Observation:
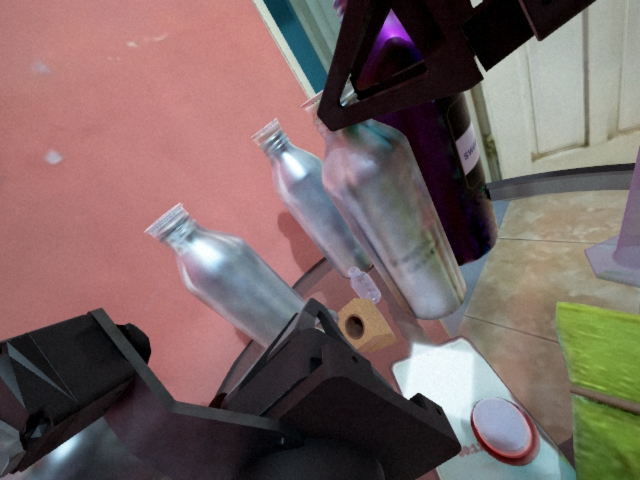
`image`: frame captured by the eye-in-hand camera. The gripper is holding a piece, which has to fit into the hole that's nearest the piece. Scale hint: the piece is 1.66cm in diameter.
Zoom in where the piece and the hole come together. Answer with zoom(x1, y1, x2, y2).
zoom(300, 270, 400, 370)
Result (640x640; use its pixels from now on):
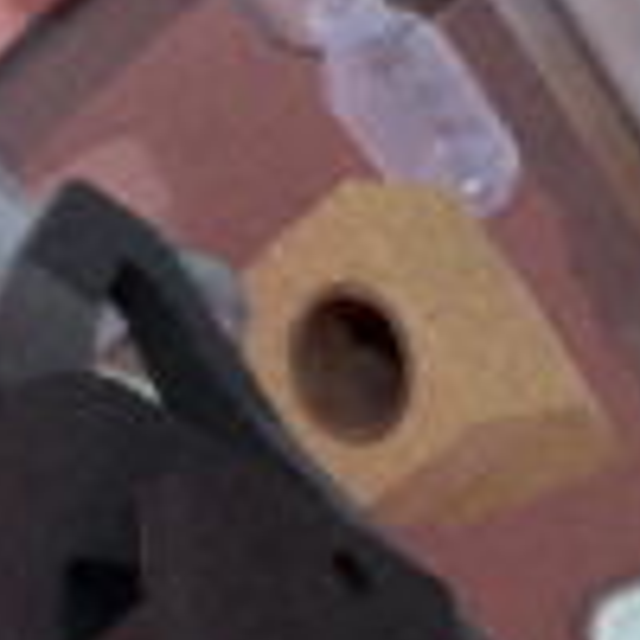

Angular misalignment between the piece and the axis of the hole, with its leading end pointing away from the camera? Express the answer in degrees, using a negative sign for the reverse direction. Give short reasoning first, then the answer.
Leading end at (196, 325)
10 mm back along its center line: (149, 308)
If it were straight, that would be at (143, 329)
The difference has a component of 5.4 px towards the camera
At about 5.81 px/mm, that's 5.4 / 5.81 = 0.9 mm
Its tail end leans asin(0.9 / 10) = 5° that way, so its leading end points away from the camera
=> 5

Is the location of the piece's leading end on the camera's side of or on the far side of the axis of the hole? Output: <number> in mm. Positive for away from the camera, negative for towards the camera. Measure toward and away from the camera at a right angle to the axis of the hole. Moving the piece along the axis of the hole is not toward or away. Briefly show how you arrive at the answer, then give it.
Leading end at (196, 325), hole at (348, 362)
Gap along the axis ≈ 35.4 mm
Pushed straight in, it lands at (357, 313)
Its miss has a component of 14.4 px towards the camera
Scale that way ≈ 5.58 px/mm
Offset = 14.4 / 5.58 = 2.6 mm
=> -2.6

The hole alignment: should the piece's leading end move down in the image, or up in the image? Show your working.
Leading end at (196, 325), hole at (348, 362)
Gap along the axis ≈ 35.4 mm
Pushed straight in, it lands at (357, 313)
Its miss has a component of 48.1 px up in the image
Scale that way ≈ 7.3 px/mm
Offset = 48.1 / 7.3 = 6.6 mm
=> Down

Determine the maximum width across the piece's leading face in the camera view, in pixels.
134 px

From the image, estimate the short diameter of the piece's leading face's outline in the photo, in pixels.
100 px

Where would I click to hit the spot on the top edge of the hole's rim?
(340, 295)

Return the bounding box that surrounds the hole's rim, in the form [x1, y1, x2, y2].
[297, 295, 403, 431]

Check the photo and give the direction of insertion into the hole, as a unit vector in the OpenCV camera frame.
[0.69, 0.19, 0.70]

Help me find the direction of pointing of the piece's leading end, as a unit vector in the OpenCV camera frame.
[0.62, 0.43, 0.65]

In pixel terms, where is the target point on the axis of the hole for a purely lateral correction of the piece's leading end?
(186, 380)
